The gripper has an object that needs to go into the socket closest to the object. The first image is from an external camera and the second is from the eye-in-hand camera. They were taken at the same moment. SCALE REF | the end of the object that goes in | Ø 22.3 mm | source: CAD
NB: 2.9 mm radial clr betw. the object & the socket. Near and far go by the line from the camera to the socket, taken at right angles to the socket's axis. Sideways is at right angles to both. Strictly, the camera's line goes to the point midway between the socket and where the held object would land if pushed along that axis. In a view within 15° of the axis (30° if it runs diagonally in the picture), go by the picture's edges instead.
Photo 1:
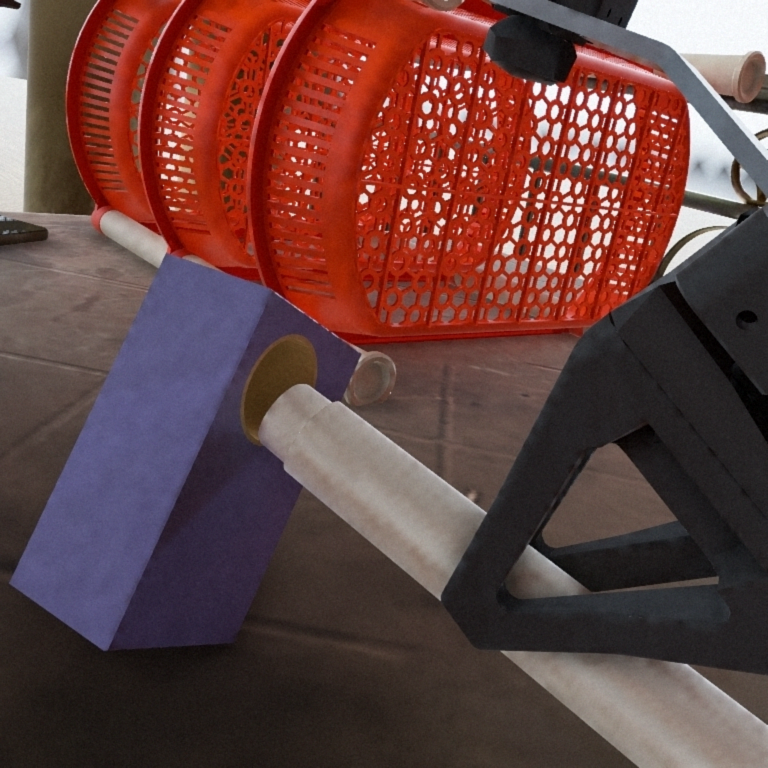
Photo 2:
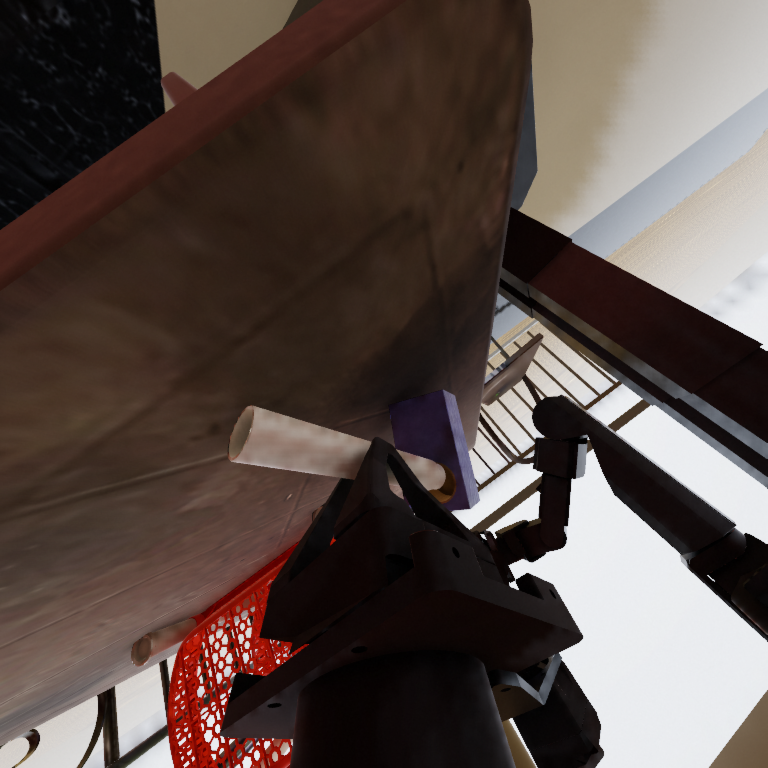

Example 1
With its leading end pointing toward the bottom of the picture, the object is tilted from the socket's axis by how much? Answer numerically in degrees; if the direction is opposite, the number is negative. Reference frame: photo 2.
16
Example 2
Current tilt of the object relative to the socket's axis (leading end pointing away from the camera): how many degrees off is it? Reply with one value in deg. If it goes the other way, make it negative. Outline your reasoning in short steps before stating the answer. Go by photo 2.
Leading end at [435, 476]
50 mm back along its center line: [392, 466]
If it were straight, that would be at [407, 484]
The difference has a component of 11.2 px further from the camera
At about 1.4 px/mm, that's 11.2 / 1.4 = 8.0 mm
Its rear end leans asin(8.0 / 50) = 9° that way, so its leading end points nearer to the camera
Answer: -9
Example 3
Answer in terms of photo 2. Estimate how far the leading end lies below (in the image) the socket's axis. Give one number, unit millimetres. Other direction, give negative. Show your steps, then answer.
Leading end at [435, 476], socket at [436, 482]
Gap along the axis ≈ 4.3 mm
Pushed straight in, it lands at [437, 475]
Its miss has a component of 6.3 px toward the top of the picture
Scale that way ≈ 1.37 px/mm
Offset = 6.3 / 1.37 = 4.6 mm
Answer: -4.6
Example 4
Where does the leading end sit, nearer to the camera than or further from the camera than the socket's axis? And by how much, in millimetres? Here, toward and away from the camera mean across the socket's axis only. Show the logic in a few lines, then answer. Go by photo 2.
Photo 2: leading end at [435, 476], socket at [436, 482]
Photo 1: leading end at [282, 412], socket at [280, 390]
Let g be the gap along the axis, d the offset away from photo 2's camera, and s the offset downward in photo 2
s ≈ -4.6 mm
In photo 2 it looks -0.8 mm out along the axis: 0.36 g + 0.93 d + 0.03 s = -0.8
In photo 1 it looks 2.6 mm out along the axis: 0.83 g + 0.55 d - 0.08 s = 2.6
Solving: g = 4.3 mm, d = -2.4 mm
Answer: Nearer, 2.4 mm
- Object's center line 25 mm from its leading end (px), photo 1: [357, 471]
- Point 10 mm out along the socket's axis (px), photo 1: [311, 403]
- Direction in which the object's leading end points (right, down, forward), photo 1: [-0.77, -0.58, 0.28]
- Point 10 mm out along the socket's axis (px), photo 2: [432, 484]
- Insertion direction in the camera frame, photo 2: [0.50, 0.19, 0.84]
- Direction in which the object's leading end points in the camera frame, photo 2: [0.69, 0.35, 0.64]
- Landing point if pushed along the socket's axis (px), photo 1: [270, 406]
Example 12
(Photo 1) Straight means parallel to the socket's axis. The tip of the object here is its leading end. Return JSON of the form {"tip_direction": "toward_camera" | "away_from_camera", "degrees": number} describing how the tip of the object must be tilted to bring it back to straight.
{"tip_direction": "away_from_camera", "degrees": 12}
